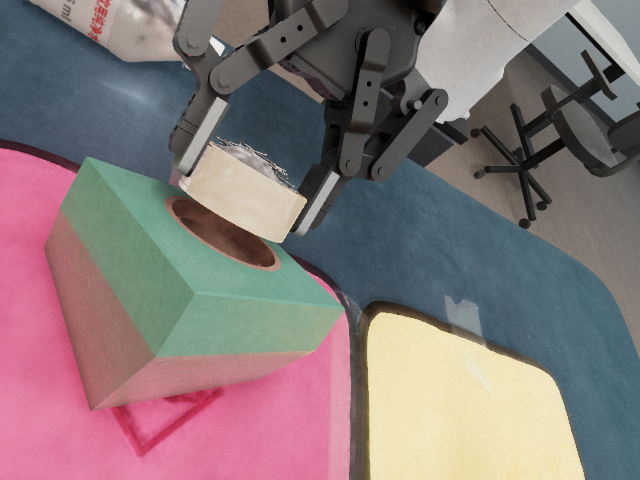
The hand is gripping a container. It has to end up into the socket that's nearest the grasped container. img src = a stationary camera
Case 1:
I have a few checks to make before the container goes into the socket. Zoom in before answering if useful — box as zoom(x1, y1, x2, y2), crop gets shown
zoom(80, 100, 310, 330)
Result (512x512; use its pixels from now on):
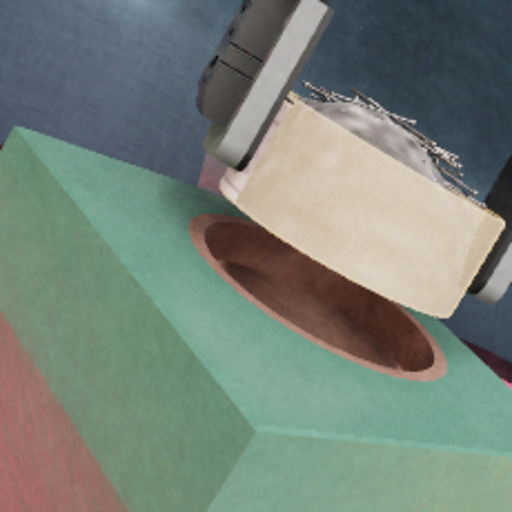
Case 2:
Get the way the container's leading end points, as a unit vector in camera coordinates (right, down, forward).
[-0.52, 0.85, 0.09]
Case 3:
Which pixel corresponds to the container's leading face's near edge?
(326, 267)
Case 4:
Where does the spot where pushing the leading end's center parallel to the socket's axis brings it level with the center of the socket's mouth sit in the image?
(310, 295)
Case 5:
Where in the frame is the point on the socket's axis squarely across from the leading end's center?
(350, 251)
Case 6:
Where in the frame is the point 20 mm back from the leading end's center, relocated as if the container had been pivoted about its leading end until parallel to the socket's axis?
(384, 175)
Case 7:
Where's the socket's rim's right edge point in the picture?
(434, 360)
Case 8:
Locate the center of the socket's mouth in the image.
(324, 294)
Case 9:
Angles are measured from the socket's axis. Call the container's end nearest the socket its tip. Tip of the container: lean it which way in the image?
Left
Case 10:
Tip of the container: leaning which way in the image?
Right
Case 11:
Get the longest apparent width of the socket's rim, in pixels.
263
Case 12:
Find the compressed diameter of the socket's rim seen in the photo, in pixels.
74
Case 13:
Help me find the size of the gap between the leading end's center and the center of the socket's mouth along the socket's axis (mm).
12
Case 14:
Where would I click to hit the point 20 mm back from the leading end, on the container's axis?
(382, 173)
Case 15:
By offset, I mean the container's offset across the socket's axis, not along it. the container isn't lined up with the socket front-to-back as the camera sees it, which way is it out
forward, toward the camera
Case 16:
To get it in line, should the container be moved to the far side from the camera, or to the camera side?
To the far side from the camera, 6 mm.
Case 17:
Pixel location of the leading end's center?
(337, 250)
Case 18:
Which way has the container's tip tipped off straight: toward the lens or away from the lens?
Toward the lens, by 6°.
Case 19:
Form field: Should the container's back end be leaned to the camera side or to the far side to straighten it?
The back end should be leaned 6° to the camera side.
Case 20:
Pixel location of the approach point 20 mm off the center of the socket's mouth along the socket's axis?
(368, 223)
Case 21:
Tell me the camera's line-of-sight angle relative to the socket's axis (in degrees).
74
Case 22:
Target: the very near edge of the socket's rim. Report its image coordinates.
(302, 330)
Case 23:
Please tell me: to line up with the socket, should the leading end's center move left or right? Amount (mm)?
3 mm right
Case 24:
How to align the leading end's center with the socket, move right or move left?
Right
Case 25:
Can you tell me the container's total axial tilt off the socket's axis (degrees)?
6
